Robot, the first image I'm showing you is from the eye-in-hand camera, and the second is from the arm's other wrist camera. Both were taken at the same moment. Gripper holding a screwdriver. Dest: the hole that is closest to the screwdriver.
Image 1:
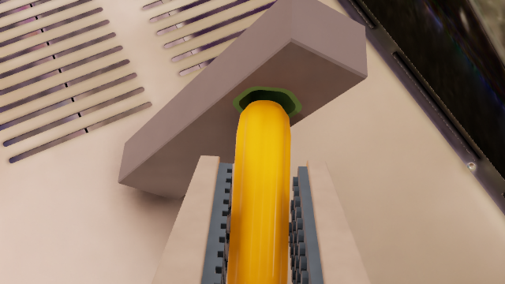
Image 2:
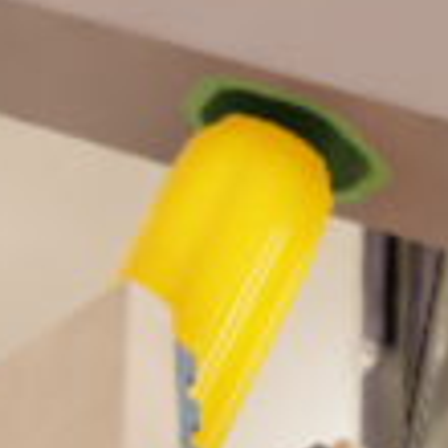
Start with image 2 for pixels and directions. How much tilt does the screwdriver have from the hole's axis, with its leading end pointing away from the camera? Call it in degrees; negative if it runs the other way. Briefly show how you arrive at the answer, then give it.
Leading end at [276, 142]
10 mm back along its center line: [219, 252]
If it were straight, that would be at [225, 253]
The difference has a component of 2.6 px away from the camera
At about 4.44 px/mm, that's 2.6 / 4.44 = 0.6 mm
Its rear end leans asin(0.6 / 10) = 3° that way, so its leading end points toward the camera
=> -3
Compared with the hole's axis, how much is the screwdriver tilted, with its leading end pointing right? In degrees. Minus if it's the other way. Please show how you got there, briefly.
Leading end at [276, 142]
10 mm back along its center line: [219, 252]
If it were straight, that would be at [225, 253]
The difference has a component of 5.3 px left
At about 13.11 px/mm, that's 5.3 / 13.11 = 0.4 mm
Its rear end leans asin(0.4 / 10) = 2° that way, so its leading end points right
=> 2
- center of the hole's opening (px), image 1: [267, 105]
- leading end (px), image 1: [265, 106]
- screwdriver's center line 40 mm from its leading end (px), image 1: [257, 262]
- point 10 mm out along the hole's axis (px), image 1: [265, 139]
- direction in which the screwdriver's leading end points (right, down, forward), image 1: [0.05, -0.91, 0.42]
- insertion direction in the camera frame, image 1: [0.05, -0.87, 0.48]
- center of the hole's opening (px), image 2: [284, 141]
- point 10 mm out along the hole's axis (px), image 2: [233, 252]
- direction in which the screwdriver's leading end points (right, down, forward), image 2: [0.45, -0.87, 0.19]
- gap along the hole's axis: 0.4 mm
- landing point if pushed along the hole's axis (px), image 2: [278, 138]
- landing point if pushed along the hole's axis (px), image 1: [265, 105]
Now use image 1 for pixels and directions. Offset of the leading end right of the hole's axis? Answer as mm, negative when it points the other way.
-0.5
